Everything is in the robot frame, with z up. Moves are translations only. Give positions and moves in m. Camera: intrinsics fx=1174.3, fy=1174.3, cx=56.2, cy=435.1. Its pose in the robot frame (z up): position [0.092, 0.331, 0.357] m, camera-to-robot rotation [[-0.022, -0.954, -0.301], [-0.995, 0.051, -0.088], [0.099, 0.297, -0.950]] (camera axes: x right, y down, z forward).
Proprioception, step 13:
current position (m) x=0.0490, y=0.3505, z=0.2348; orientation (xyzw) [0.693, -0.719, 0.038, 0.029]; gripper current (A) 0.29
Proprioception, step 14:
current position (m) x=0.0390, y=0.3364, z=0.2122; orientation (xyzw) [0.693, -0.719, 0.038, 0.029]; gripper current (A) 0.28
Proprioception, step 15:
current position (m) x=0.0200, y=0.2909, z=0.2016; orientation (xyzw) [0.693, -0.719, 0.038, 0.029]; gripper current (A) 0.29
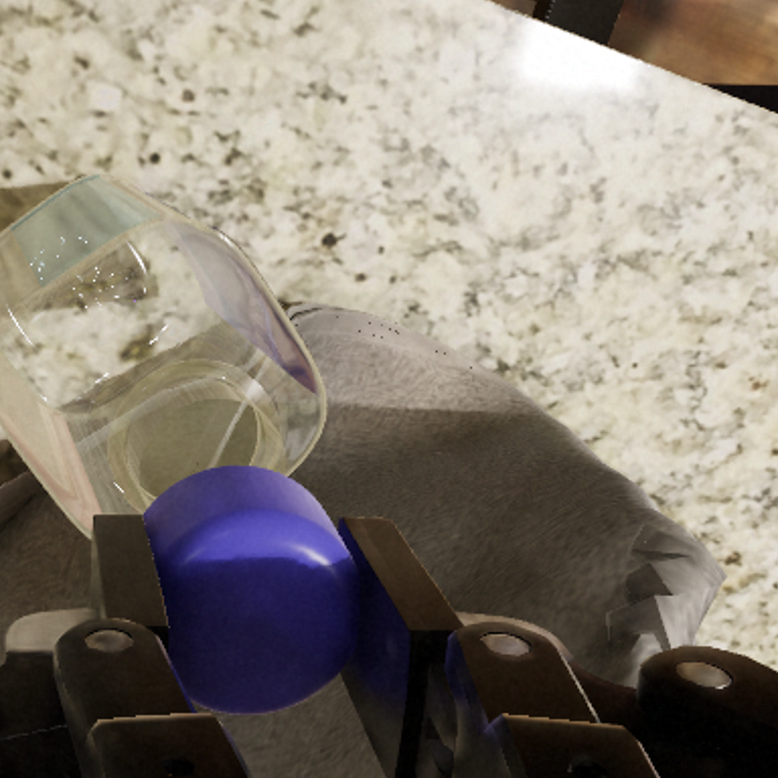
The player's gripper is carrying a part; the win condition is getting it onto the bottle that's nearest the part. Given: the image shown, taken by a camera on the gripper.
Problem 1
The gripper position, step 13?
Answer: x=0.0490, y=0.3505, z=0.2348

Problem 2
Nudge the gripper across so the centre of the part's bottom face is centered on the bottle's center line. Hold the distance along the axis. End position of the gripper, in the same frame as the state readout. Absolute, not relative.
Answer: x=0.0250, y=0.2875, z=0.2016

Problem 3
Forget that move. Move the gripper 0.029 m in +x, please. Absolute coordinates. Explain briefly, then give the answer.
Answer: Now at x=0.0200, y=0.2909, z=0.2016
Move by x=0.0290, y=0.0000, z=0.0000
x: 0.0200 + 0.0290 = 0.0490
y: 0.2909 + 0.0000 = 0.2909
z: 0.2016 + 0.0000 = 0.2016
Answer: x=0.0490, y=0.2909, z=0.2016
